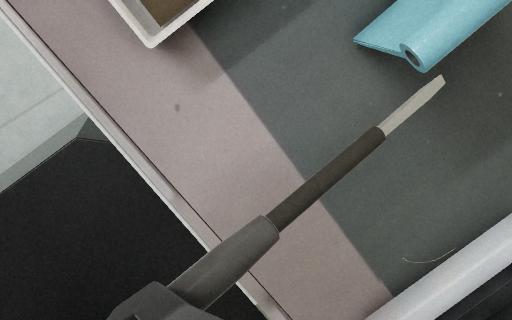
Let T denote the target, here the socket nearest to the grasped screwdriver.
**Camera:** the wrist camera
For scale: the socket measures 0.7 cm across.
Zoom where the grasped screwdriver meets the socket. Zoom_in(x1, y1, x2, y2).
zoom_in(322, 20, 512, 210)
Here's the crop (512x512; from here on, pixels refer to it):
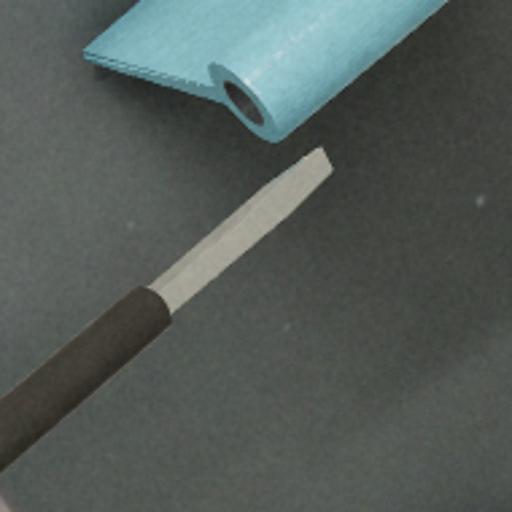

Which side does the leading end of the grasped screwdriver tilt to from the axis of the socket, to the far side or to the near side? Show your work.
If it were straight, the grasped screwdriver would be seen about 74° from end-on
It's seen about 57° from end-on
Its back end leans 74 - 57 = 17° to the near side, so its leading end points to the far side
Answer: far side

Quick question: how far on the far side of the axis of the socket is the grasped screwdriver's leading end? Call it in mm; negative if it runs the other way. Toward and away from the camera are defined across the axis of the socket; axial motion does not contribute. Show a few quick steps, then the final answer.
Leading end at [326, 158], socket at [243, 103]
Gap along the axis ≈ 0.8 mm
Pushed straight in, it lands at [331, 153]
Its miss has a component of 32.1 px to the near side
Scale that way ≈ 2.36 px/mm
Offset = 32.1 / 2.36 = 13.6 mm
Answer: -13.6

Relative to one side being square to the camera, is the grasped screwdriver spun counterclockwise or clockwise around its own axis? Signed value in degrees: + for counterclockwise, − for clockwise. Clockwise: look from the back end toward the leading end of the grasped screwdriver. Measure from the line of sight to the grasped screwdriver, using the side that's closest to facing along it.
-26

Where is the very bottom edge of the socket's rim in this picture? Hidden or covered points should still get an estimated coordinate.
[261, 123]

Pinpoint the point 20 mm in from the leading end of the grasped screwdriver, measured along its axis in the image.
[206, 260]

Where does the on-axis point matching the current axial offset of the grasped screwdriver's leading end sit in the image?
[238, 107]

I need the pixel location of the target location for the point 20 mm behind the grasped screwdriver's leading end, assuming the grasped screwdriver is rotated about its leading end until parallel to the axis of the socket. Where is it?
[192, 269]

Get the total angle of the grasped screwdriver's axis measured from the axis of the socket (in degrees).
17
